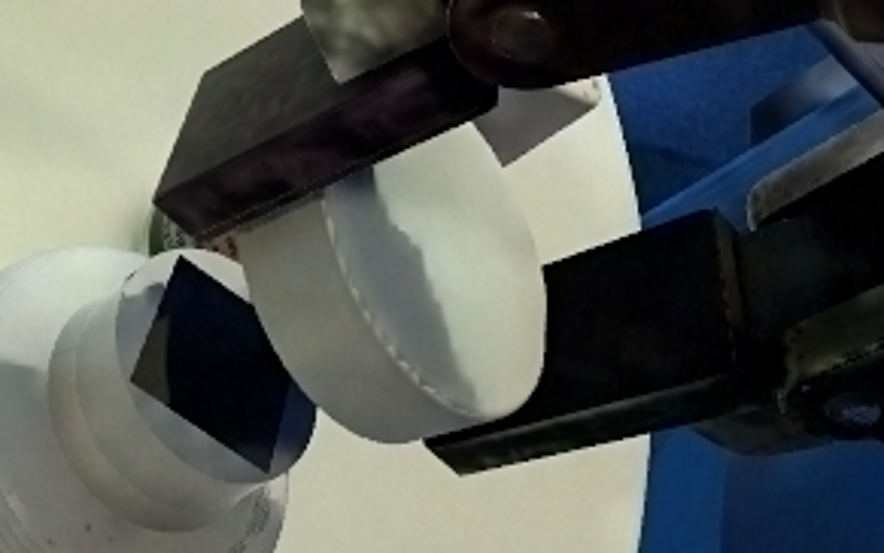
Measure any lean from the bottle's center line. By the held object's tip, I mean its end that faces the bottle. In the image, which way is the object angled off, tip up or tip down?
Tip up
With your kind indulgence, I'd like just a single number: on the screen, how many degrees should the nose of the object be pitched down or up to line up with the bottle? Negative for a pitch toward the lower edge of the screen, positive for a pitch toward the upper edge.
-11°
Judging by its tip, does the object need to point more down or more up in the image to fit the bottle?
down
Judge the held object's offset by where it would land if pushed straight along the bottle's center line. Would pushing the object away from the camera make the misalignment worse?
Yes
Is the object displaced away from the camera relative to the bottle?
Yes
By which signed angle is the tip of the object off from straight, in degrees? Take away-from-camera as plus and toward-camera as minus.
-2°
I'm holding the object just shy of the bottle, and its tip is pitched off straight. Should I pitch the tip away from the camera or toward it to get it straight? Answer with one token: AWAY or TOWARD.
AWAY
